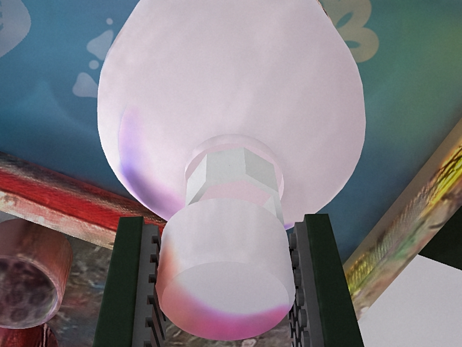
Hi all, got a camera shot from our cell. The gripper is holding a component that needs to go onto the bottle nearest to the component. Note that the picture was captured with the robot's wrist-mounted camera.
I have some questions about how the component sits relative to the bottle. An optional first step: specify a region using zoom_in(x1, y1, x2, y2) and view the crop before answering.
zoom_in(130, 147, 330, 347)
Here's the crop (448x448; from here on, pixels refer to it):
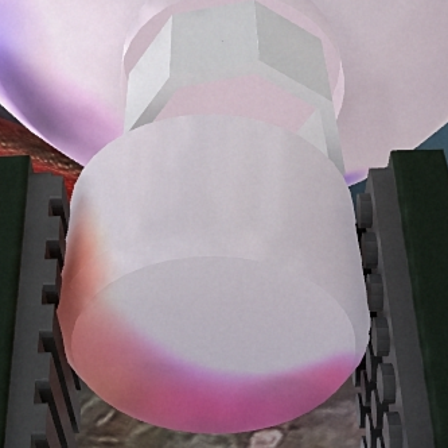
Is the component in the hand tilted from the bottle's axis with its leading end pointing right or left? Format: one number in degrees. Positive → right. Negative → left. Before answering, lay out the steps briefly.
Leading end at (212, 219)
10 mm back along its center line: (214, 298)
If it were straight, that would be at (213, 290)
The difference has a component of 0.5 px right
At about 11.09 px/mm, that's 0.5 / 11.09 = 0.0 mm
Its back end leans asin(0.0 / 10) = 0° that way
=> 0
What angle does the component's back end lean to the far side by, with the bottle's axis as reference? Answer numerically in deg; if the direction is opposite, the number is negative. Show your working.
If it were straight, the component would be seen about 39° from end-on
It's seen about 45° from end-on
Its back end leans 45 - 39 = 6° to the far side, so its leading end points to the near side
=> 6
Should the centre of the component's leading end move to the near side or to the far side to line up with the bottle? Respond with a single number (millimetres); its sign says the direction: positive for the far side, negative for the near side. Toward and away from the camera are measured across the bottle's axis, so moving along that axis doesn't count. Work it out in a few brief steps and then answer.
Leading end at (212, 219), bottle at (235, 156)
Gap along the axis ≈ 5.2 mm
Pushed straight on, it lands at (212, 186)
Its miss has a component of 29.4 px to the far side
Scale that way ≈ 8.04 px/mm
Offset = 29.4 / 8.04 = 3.7 mm
=> -3.7
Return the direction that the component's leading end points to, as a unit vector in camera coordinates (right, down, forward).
[-0.03, -0.60, 0.80]
